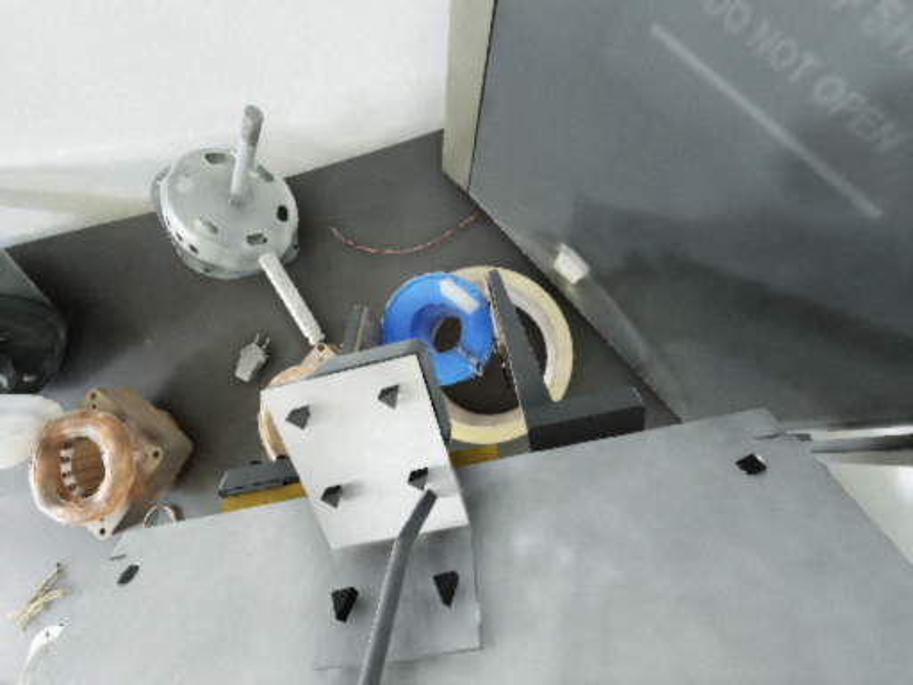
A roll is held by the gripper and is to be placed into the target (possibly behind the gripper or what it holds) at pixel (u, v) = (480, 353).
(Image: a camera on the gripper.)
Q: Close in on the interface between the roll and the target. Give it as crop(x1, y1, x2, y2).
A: crop(210, 170, 560, 520)
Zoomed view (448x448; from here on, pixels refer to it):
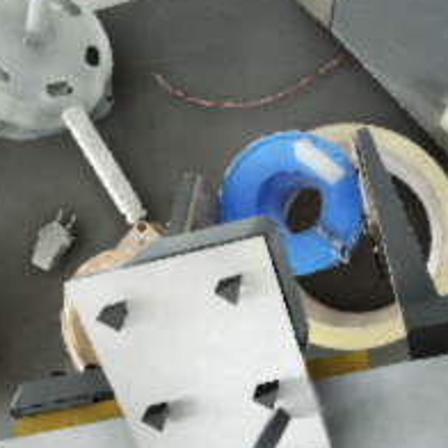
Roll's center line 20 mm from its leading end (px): [301, 209]
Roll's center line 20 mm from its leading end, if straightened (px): [300, 210]
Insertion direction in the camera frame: [0.16, 0.06, 0.98]
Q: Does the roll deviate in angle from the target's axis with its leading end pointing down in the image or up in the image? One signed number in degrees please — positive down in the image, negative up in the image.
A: 1
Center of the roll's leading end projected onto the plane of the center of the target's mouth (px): [310, 214]
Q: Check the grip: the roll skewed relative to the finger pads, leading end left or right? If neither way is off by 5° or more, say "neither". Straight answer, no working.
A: neither
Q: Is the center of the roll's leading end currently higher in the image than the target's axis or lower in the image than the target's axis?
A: Higher
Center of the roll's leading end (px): [309, 213]
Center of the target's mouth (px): [346, 234]
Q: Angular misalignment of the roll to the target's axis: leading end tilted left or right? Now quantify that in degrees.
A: 1° left
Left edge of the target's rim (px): [256, 235]
